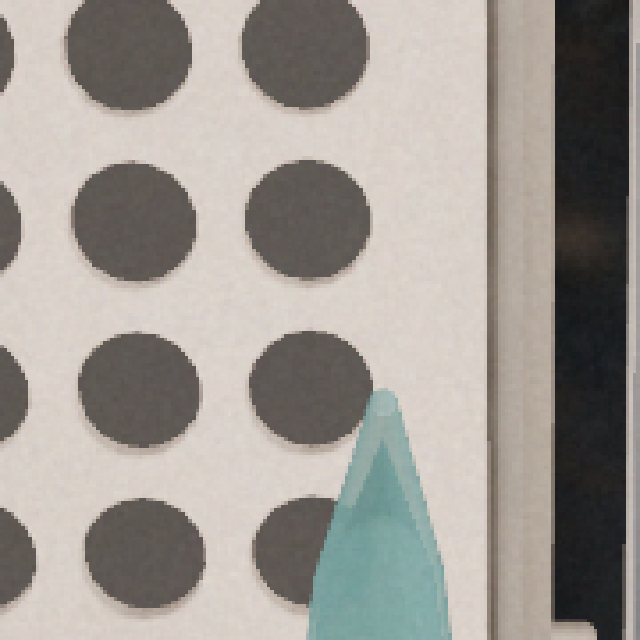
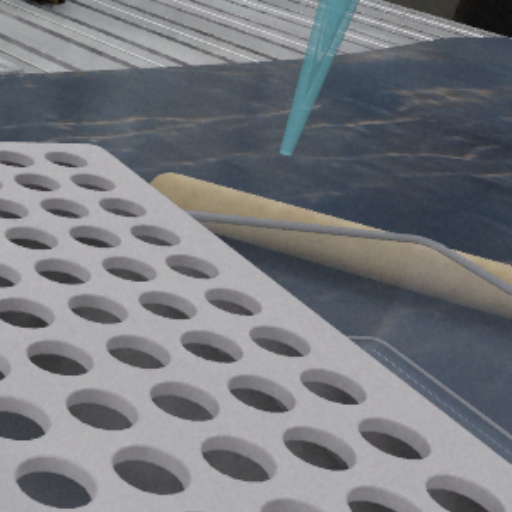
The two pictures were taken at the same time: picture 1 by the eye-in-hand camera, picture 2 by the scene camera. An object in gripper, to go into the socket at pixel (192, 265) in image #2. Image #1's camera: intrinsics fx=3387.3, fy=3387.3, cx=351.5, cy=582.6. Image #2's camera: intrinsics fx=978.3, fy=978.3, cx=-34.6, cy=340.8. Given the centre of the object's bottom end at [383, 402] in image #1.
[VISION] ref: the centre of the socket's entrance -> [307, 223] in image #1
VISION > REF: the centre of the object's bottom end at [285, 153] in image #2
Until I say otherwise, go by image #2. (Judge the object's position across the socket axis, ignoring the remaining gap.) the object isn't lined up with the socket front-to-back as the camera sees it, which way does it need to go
back, away from the camera

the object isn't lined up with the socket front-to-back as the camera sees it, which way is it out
forward, toward the camera

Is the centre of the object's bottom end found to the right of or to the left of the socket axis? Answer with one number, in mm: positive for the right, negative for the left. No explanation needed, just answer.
7.5
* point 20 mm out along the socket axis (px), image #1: [299, 293]
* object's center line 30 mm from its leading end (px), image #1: [380, 574]
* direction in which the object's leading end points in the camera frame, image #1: [0.01, -0.32, 0.95]
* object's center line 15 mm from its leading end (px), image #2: [325, 39]
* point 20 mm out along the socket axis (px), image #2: [231, 133]
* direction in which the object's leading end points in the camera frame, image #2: [-0.15, 0.84, 0.52]
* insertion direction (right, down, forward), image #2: [-0.15, 0.86, 0.50]
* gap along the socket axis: 19.6 mm
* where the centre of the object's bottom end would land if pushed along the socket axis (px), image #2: [242, 285]
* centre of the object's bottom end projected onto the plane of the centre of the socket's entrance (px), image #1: [383, 324]
